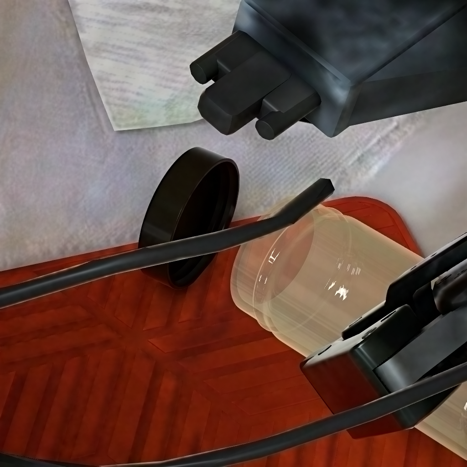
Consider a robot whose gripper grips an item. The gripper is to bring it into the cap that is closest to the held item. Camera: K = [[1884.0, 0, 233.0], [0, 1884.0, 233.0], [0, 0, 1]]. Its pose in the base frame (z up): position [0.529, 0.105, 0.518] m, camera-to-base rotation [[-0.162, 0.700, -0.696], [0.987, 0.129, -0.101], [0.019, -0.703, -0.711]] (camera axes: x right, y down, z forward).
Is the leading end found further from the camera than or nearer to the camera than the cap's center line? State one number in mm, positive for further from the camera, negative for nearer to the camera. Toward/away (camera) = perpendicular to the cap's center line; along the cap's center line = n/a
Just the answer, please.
-5.6
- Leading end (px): x=275, y=254
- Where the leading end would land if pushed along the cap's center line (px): x=199, y=220
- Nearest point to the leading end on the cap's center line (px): x=279, y=257
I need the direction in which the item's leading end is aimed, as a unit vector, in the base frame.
[-0.57, -0.82, -0.09]
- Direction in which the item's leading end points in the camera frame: [-0.72, -0.44, 0.54]
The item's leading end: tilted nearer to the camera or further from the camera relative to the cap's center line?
Further
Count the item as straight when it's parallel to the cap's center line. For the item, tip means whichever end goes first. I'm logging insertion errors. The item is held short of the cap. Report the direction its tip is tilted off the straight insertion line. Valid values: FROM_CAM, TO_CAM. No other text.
FROM_CAM
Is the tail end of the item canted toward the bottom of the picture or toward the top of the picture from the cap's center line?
Down
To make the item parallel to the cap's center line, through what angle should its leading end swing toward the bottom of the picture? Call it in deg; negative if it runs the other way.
7
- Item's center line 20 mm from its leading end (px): x=319, y=280
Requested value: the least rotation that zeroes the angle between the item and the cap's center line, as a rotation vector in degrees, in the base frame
[-5, 2, 13]
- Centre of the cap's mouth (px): x=204, y=224
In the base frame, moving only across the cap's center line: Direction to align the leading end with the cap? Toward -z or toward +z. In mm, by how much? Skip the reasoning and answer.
4.6 mm -z
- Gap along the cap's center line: 30.3 mm
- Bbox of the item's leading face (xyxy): [230, 194, 319, 312]
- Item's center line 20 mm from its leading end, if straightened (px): x=327, y=276
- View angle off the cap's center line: 69 degrees
